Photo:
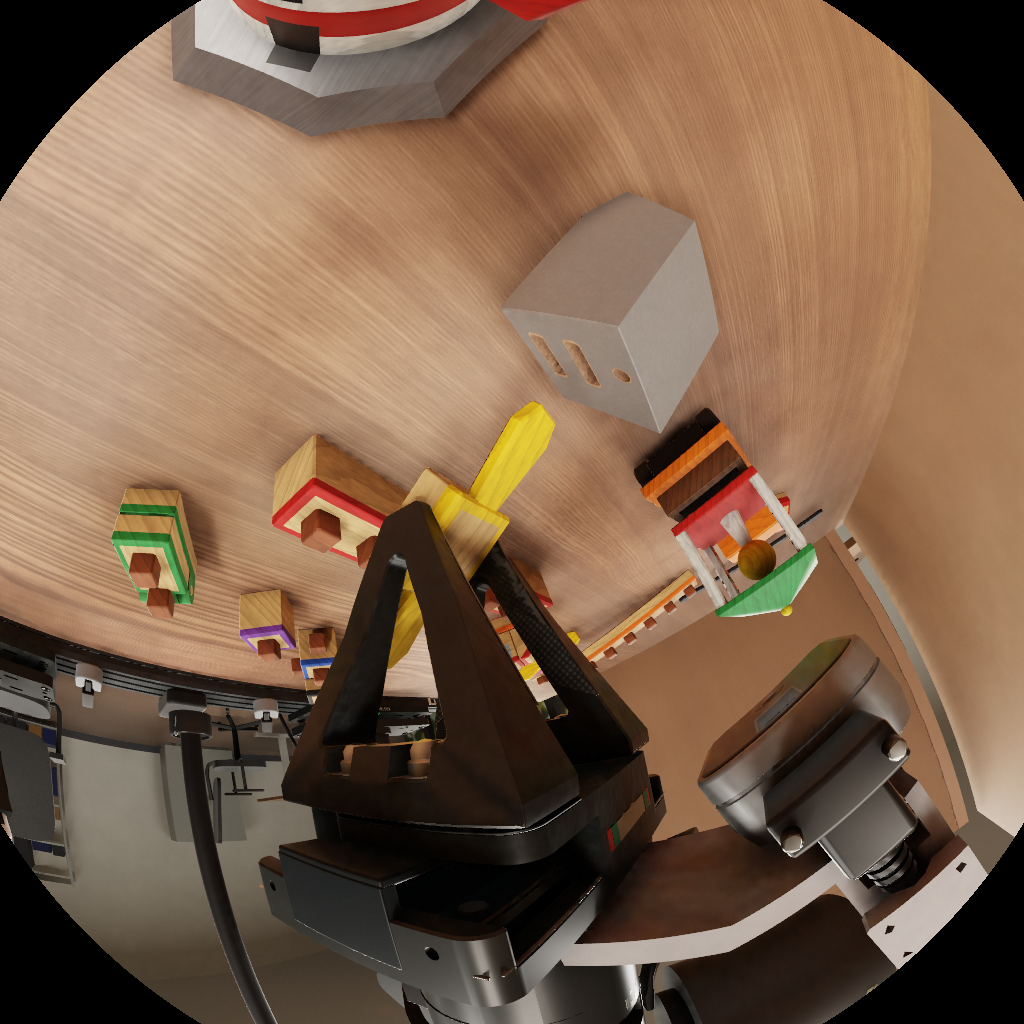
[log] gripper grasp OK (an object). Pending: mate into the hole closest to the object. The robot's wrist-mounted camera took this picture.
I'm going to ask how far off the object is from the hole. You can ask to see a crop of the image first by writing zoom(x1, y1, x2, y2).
zoom(320, 220, 660, 560)
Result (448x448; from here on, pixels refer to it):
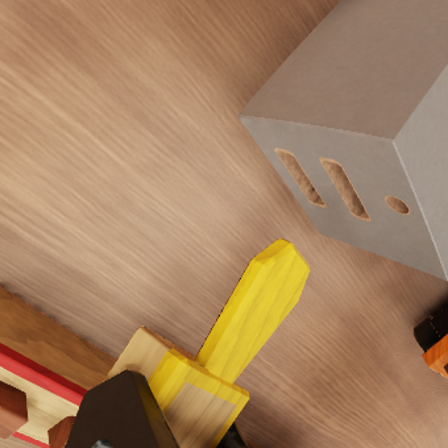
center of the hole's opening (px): (346, 190)
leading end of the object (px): (296, 251)
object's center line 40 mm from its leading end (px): (194, 400)
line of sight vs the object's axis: 78°
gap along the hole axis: 21.2 mm
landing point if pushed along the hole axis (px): (345, 182)
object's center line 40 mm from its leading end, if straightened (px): (192, 400)
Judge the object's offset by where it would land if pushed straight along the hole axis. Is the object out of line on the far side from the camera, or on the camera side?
On the camera side, 3.6 mm.
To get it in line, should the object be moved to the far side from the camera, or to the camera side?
To the far side from the camera, 3.6 mm.
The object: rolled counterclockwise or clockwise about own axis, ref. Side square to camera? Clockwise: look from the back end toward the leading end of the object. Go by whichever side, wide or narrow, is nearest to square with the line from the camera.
counterclockwise
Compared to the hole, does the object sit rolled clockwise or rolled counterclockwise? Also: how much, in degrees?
clockwise, 9°
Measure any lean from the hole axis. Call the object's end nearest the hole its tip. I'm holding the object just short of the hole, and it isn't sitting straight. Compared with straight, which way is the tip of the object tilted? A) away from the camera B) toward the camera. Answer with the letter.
B
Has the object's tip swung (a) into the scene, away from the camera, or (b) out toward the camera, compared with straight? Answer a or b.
b
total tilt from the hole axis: 5°
